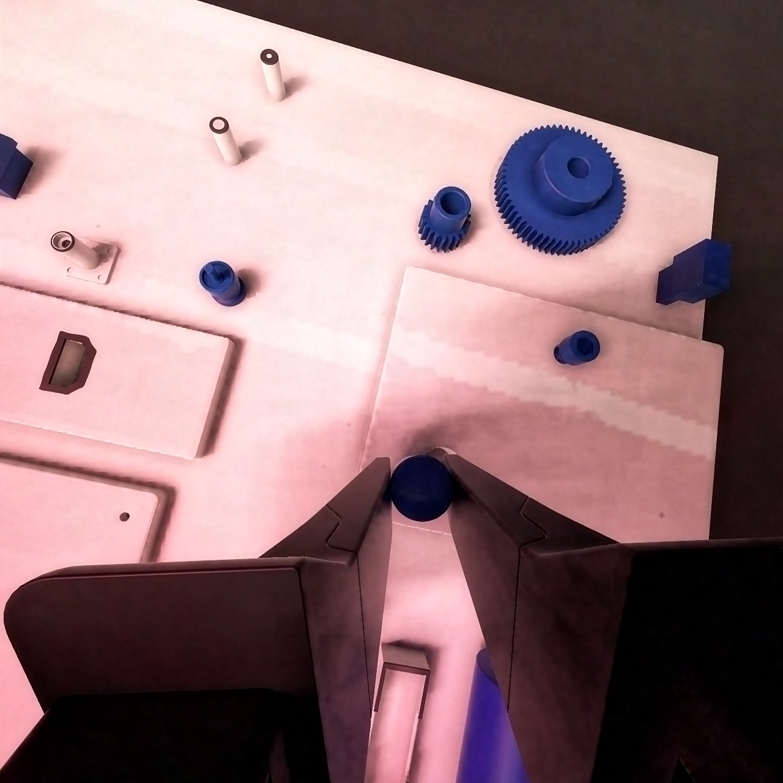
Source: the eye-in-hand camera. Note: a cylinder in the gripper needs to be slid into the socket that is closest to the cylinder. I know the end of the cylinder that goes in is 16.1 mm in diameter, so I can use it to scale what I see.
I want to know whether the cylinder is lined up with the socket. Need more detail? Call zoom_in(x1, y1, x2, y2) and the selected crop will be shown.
zoom_in(320, 380, 480, 540)
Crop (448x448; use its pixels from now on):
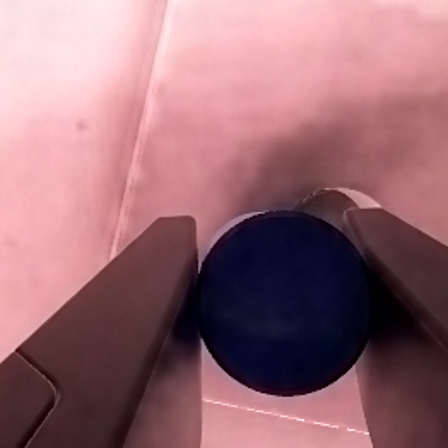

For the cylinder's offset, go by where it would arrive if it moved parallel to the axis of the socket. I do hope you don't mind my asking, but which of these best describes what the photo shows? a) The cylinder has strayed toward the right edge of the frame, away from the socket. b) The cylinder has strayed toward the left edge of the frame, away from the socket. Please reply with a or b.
b

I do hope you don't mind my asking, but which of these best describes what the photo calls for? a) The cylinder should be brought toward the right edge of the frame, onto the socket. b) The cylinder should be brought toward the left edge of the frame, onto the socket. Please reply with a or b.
a

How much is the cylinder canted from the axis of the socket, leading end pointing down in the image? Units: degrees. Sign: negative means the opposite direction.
3

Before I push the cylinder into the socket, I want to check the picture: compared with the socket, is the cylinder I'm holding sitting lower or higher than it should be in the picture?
lower

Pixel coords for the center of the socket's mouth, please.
(339, 247)

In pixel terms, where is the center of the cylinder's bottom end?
(260, 271)

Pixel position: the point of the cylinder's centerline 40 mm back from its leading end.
(276, 292)

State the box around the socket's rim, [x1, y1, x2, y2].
[281, 188, 396, 308]

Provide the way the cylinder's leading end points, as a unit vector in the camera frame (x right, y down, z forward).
[0.02, 0.18, 0.98]

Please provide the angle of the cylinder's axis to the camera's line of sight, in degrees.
3°

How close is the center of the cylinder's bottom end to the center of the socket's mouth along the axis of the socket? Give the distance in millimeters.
Can't tell exactly from nearly end-on: roughly 0 to 13 mm. A look from the side would settle it.

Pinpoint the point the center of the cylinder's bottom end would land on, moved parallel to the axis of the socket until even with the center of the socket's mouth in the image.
(255, 268)
